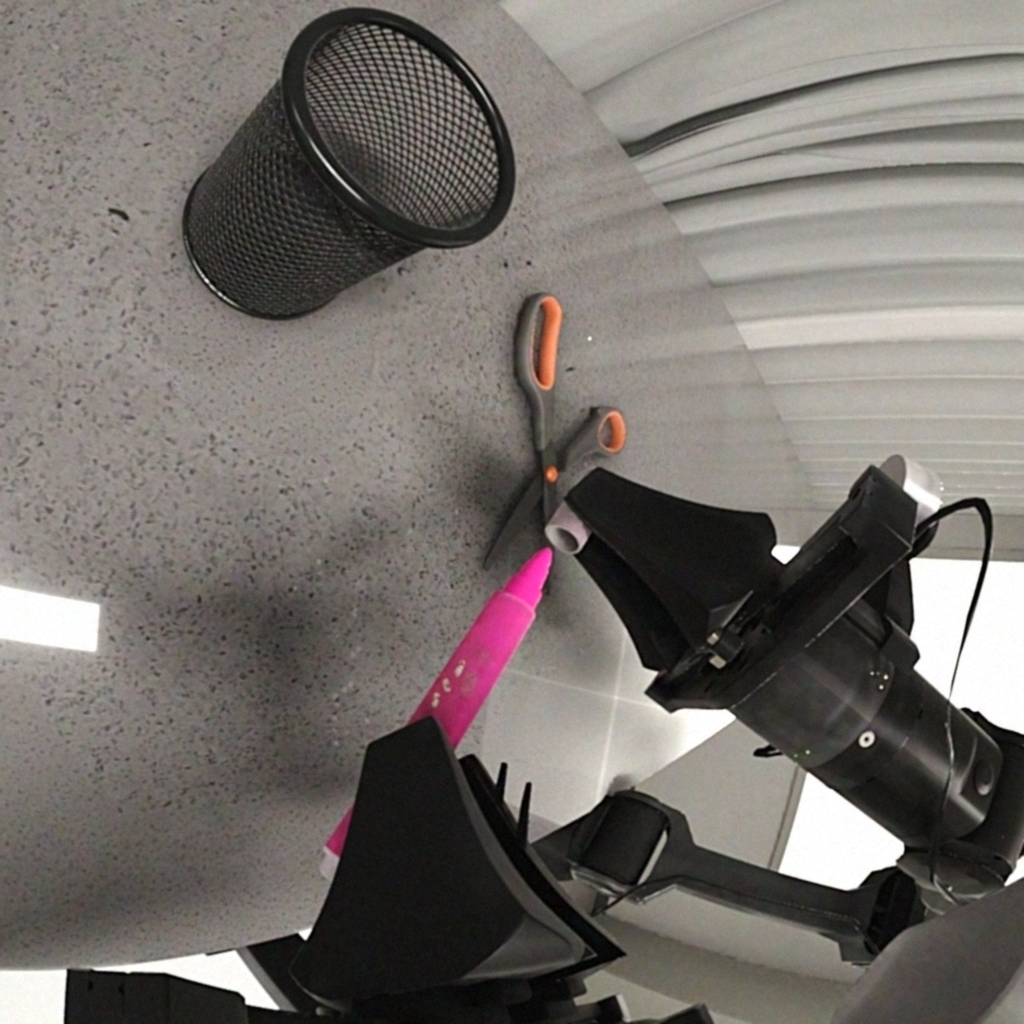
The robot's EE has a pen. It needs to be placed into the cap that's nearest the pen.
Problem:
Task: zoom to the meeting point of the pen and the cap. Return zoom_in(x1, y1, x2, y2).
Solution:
zoom_in(460, 450, 630, 620)
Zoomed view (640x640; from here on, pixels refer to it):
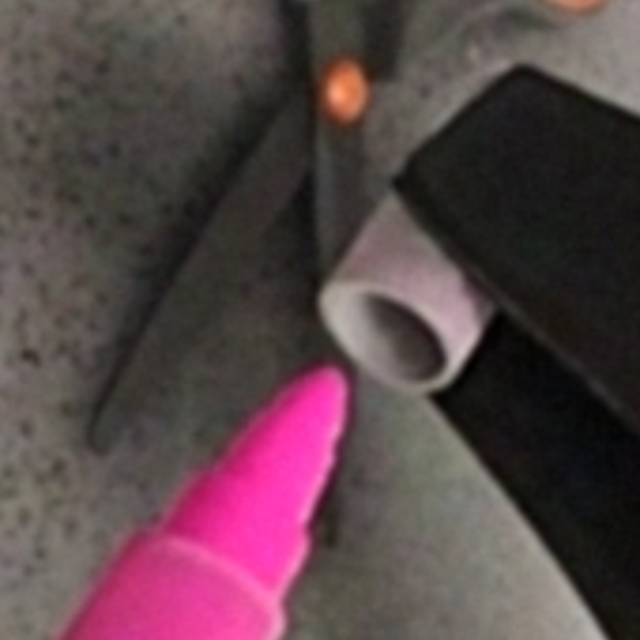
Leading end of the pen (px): (333, 373)
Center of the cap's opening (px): (389, 337)
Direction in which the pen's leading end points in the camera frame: [0.47, -0.68, 0.57]
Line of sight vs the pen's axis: 57°
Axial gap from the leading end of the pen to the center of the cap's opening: 10.7 mm
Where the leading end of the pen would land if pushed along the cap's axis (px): (387, 292)
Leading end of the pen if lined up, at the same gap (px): (337, 417)
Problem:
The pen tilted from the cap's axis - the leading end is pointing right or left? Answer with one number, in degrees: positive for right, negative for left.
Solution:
-2
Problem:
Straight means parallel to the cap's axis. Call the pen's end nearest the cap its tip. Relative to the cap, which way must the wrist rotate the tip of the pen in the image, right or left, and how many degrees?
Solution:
Right, 2 degrees
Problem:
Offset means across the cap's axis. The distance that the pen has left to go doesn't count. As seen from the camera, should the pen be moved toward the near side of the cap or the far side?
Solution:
far
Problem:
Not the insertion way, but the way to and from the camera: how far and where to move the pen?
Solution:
6.2 mm farther from the camera
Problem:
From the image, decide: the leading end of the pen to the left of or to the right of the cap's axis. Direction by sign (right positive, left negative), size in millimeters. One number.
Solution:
-2.5
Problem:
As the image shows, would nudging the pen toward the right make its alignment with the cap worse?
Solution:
No
